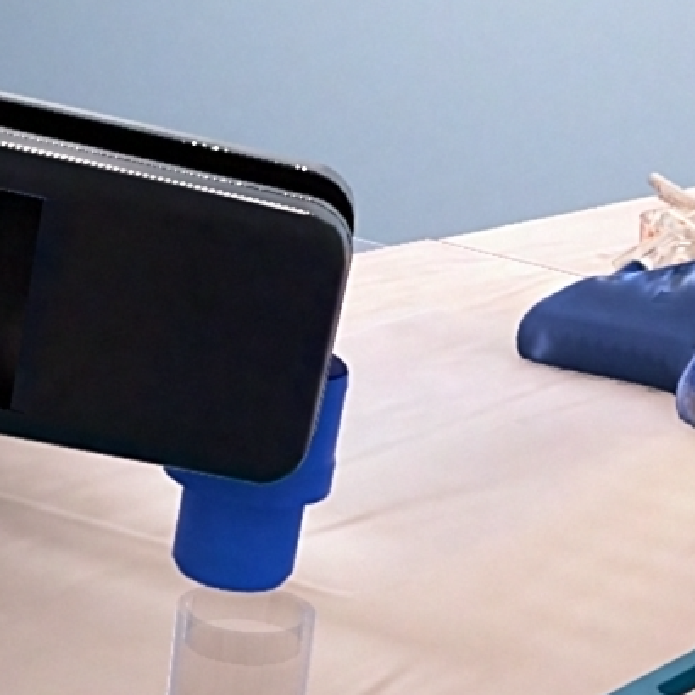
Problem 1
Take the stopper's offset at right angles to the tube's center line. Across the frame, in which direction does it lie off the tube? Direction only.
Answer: left

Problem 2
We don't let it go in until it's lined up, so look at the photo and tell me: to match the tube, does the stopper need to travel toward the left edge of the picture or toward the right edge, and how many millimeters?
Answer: Toward the right edge, 1.6 mm

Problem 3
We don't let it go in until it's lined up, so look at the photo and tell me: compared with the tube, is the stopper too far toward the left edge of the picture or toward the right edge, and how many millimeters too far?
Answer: Toward the left edge, 1.6 mm

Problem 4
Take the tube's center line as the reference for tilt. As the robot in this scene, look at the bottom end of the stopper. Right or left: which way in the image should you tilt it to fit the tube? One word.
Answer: right

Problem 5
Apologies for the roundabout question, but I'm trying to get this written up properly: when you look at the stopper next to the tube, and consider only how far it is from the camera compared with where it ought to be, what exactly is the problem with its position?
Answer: It's too close to the camera
